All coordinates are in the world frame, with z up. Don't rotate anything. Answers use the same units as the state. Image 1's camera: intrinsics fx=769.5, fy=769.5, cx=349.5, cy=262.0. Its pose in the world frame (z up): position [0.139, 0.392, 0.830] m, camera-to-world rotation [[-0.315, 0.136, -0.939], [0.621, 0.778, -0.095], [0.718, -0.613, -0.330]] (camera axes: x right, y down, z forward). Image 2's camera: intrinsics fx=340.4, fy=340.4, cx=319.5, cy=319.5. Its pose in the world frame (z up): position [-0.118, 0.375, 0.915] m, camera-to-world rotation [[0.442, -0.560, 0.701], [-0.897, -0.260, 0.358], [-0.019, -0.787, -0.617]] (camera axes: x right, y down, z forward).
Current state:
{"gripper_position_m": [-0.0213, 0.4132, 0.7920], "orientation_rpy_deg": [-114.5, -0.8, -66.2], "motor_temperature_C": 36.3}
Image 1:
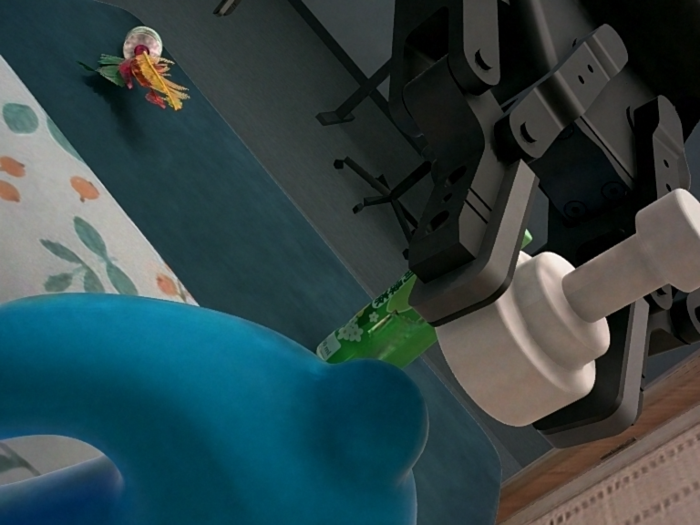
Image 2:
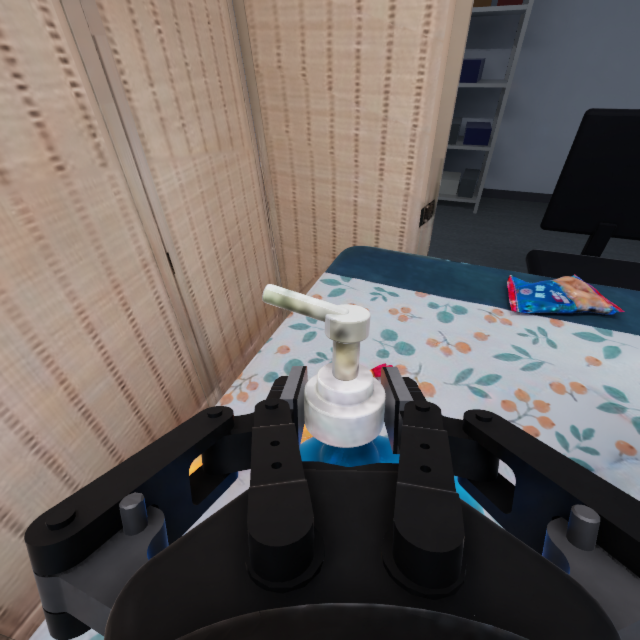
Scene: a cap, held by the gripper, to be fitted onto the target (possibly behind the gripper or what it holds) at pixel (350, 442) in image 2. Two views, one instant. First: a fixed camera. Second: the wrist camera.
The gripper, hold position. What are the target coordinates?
[-0.0213, 0.4132, 0.7920]

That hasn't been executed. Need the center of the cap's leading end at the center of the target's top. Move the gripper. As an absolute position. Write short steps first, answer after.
Now at [-0.0213, 0.4132, 0.7920]
Move by [0.0014, -0.0037, -0.0186]
x: -0.0213 + 0.0014 = -0.0199
y: 0.4132 - 0.0037 = 0.4095
z: 0.7920 - 0.0186 = 0.7734
Final answer: [-0.0199, 0.4095, 0.7734]
